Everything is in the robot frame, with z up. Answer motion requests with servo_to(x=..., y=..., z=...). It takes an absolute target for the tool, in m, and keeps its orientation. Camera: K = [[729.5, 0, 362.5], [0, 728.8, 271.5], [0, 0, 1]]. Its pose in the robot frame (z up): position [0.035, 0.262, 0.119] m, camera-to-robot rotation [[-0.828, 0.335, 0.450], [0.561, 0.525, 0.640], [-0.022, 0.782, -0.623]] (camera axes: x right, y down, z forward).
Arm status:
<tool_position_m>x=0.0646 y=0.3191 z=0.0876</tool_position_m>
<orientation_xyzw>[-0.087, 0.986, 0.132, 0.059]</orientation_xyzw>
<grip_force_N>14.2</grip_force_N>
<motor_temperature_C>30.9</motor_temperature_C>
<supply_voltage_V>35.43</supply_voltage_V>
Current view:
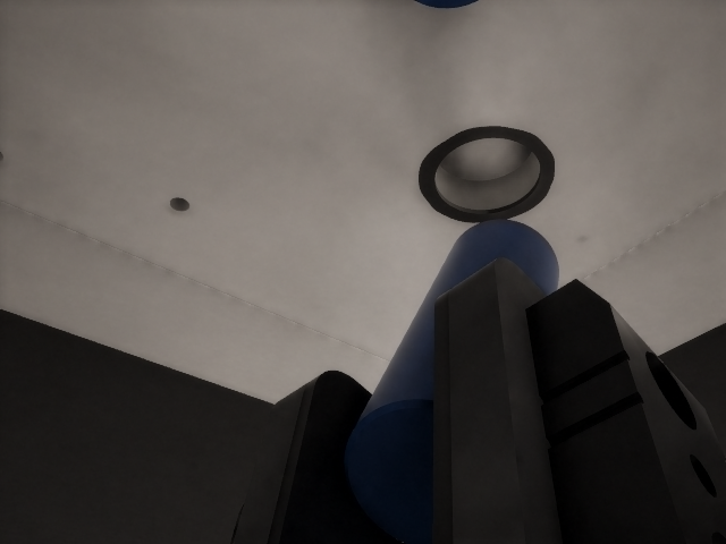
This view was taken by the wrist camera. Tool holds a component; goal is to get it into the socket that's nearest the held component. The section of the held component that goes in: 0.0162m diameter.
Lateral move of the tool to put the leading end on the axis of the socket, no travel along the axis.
servo_to(x=0.0652, y=0.3190, z=0.0876)
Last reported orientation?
[-0.087, 0.986, 0.132, 0.059]
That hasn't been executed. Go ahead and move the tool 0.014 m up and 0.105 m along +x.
servo_to(x=0.1696, y=0.3191, z=0.1016)
